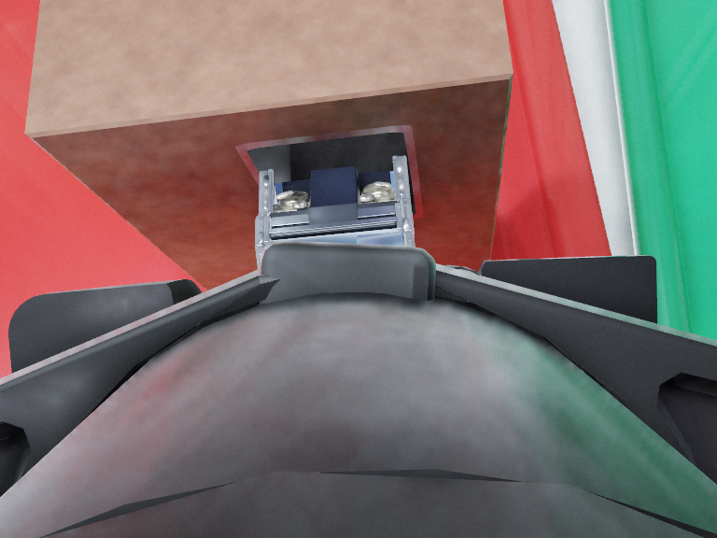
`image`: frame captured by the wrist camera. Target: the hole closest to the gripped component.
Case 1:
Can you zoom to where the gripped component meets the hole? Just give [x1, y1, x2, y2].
[200, 40, 490, 330]
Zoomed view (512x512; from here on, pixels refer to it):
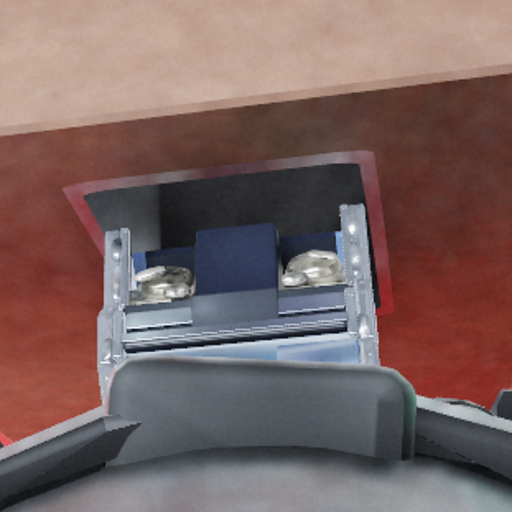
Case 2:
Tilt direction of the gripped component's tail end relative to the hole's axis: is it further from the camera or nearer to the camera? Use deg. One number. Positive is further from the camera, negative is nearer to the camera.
-4
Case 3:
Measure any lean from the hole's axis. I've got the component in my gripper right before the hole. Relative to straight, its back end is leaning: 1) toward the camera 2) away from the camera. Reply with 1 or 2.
1
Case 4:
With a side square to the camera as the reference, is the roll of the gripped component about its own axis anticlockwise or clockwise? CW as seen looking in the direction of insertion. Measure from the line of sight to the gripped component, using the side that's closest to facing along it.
Anticlockwise
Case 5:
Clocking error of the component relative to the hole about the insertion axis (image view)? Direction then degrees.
CW 2 deg
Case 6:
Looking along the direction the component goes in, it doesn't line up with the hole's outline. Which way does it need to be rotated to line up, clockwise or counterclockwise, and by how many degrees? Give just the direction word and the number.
counterclockwise 2
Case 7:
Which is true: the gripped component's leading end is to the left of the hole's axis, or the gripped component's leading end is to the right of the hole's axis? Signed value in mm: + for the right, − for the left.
0
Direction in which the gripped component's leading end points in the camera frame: [-0.06, -0.92, 0.39]
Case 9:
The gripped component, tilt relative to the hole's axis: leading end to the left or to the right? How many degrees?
0°
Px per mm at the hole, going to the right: 8.4
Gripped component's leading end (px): (251, 280)
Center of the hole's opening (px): (248, 257)
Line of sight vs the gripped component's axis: 62°
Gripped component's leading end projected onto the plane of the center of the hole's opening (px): (250, 259)
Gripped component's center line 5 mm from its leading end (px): (253, 318)
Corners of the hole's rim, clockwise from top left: (79, 193), (359, 160), (382, 309), (162, 332)
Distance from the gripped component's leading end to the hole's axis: 1 mm
